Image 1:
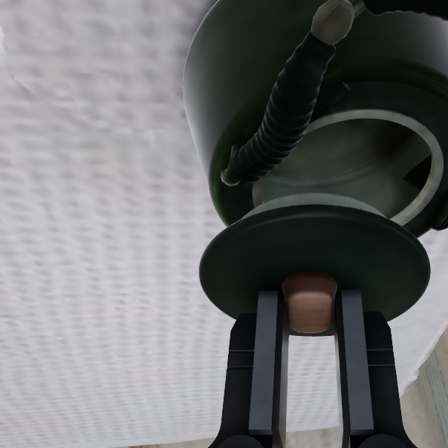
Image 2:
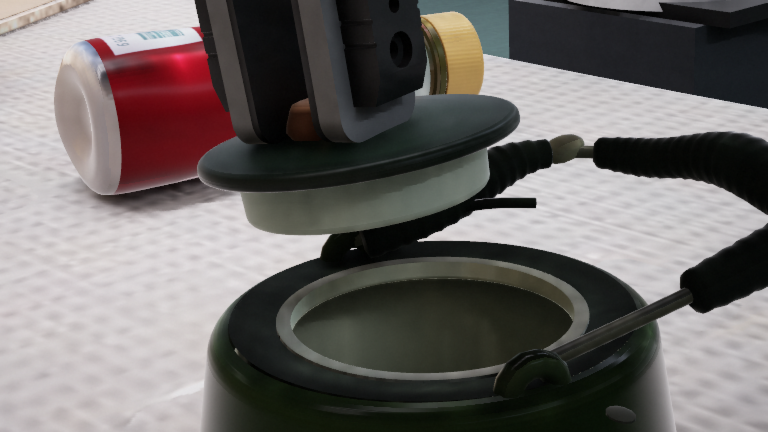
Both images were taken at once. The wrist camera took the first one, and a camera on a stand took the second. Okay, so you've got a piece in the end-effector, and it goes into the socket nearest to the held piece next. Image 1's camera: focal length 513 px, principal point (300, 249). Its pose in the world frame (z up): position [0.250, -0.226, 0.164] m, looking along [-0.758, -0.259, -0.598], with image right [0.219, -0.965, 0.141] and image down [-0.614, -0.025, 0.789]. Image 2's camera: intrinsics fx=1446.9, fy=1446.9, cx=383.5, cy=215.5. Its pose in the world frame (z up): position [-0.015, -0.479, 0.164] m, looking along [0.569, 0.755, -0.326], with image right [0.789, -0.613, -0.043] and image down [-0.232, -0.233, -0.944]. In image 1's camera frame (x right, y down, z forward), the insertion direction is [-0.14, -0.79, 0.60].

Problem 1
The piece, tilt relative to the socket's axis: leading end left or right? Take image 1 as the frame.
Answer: Right
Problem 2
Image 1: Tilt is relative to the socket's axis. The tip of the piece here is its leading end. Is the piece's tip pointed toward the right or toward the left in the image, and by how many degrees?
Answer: Toward the right, 9°
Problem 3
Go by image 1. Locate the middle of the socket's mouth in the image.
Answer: (348, 189)
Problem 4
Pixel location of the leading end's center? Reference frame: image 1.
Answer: (313, 246)
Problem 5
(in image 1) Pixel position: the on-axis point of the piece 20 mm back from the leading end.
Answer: (314, 308)
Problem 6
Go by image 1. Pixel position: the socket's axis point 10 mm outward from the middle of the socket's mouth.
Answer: (355, 213)
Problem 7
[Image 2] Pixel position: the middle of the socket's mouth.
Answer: (432, 310)
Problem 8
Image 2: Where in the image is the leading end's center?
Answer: (368, 199)
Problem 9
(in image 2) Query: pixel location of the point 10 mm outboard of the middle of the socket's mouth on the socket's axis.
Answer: (430, 261)
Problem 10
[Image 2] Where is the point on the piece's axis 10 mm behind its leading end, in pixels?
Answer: (359, 148)
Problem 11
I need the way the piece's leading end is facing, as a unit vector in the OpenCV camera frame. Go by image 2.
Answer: [0.17, 0.95, 0.25]
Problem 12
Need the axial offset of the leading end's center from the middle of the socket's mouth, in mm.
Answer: 20.1 mm
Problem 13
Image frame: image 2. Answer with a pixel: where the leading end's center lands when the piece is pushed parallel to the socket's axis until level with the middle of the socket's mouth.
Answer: (373, 296)
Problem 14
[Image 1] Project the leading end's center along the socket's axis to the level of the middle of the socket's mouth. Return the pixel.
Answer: (303, 195)
